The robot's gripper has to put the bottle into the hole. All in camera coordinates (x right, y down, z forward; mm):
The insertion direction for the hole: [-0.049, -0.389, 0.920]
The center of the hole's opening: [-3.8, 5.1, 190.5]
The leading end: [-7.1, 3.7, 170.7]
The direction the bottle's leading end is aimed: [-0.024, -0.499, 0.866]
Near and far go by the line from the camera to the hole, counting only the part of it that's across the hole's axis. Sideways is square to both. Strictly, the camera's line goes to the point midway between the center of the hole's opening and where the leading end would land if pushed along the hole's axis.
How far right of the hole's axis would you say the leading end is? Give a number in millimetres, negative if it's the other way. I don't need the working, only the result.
-3.8
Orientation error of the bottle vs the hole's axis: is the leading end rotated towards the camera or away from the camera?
Towards
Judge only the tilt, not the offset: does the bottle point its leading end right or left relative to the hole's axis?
Right
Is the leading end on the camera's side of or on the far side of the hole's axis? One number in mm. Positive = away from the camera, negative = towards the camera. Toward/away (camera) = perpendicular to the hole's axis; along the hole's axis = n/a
-9.2
